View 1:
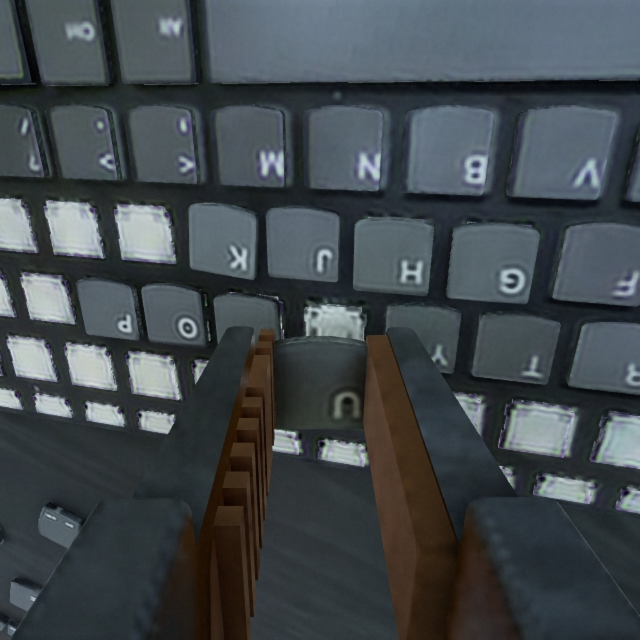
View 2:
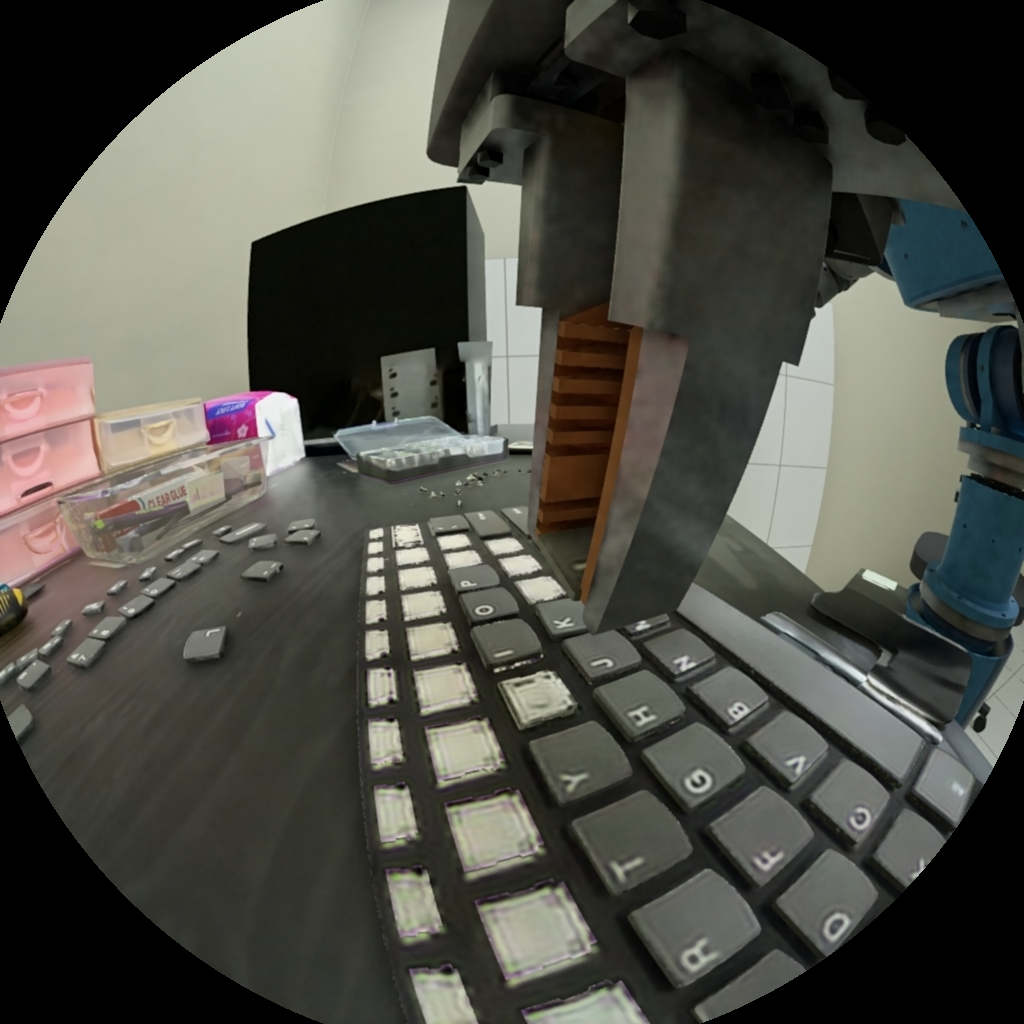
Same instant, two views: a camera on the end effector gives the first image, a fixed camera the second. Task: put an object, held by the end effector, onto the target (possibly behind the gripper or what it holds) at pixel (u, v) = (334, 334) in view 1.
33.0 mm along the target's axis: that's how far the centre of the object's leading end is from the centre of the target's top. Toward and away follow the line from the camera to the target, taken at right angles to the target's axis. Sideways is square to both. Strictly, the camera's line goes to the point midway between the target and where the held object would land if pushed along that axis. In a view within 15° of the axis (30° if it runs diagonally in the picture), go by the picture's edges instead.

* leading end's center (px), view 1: (319, 380)
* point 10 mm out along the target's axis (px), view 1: (324, 355)
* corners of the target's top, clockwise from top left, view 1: (303, 303), (366, 309), (364, 364), (304, 357)
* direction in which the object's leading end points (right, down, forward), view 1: [-0.02, -0.41, 0.91]
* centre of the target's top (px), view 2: (537, 695)
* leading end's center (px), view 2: (594, 561)
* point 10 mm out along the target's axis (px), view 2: (538, 661)
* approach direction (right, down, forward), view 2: [0.03, 0.95, 0.31]
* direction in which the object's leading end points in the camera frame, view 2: [-0.05, 0.84, 0.54]
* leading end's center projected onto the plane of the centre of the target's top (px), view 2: (581, 699)
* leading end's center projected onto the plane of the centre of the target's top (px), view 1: (357, 302)
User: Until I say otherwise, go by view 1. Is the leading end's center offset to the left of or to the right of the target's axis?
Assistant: right
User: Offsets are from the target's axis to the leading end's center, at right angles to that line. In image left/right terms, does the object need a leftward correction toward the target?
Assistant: Yes
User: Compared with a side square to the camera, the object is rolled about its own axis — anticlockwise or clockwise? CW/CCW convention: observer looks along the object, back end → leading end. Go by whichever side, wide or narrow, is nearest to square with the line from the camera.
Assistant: clockwise
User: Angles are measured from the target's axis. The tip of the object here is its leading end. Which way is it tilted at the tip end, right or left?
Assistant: left
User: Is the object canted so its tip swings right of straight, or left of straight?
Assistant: Left
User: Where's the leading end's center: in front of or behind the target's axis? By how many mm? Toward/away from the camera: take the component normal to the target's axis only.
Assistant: in front, 9.3 mm
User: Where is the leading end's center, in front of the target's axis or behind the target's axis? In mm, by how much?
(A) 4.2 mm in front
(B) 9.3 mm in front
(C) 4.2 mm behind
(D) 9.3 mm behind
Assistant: B
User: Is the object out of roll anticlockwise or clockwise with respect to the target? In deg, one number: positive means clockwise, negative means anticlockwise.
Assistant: 1
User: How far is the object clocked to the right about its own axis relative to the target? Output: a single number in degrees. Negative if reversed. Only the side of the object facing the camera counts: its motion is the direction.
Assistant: 1
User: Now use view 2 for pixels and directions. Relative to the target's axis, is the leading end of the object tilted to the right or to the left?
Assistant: left
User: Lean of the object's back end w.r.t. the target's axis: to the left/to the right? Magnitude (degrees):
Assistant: right, 6 degrees
